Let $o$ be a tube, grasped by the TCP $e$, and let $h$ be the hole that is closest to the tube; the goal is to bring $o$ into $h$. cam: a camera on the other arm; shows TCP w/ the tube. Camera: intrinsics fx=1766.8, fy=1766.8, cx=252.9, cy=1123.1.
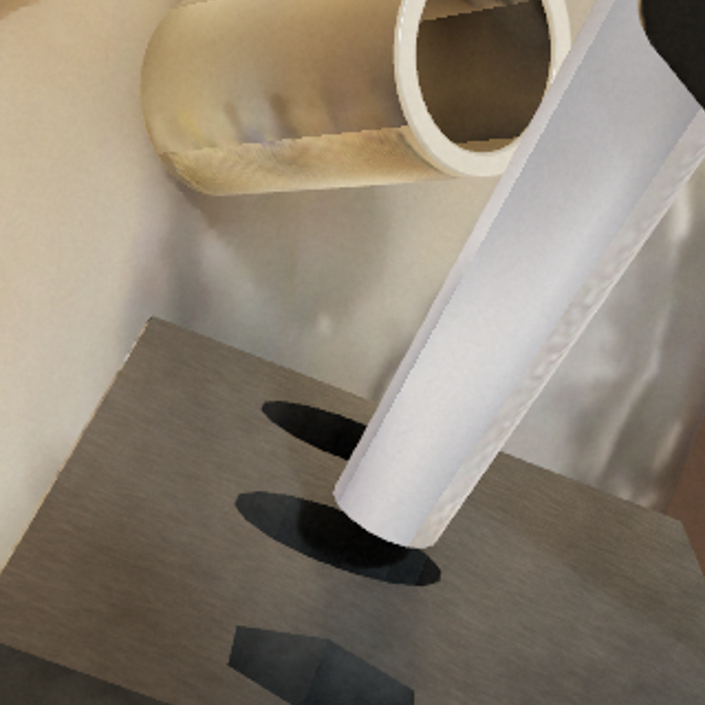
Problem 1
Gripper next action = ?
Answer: Tilt the tube's rear end 9 degrees to the left and 17 degrees away from the viewer, pivoting on its leading end. Shift the tube 1.9 mm to the left. Then push it straight in.

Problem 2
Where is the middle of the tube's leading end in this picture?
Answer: (384, 516)

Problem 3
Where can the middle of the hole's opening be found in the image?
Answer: (339, 538)

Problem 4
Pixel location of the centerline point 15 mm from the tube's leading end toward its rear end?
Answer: (526, 283)

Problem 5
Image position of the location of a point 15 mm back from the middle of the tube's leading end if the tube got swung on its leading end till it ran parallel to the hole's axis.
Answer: (493, 235)

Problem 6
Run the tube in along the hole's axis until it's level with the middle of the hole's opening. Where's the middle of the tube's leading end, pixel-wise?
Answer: (369, 555)
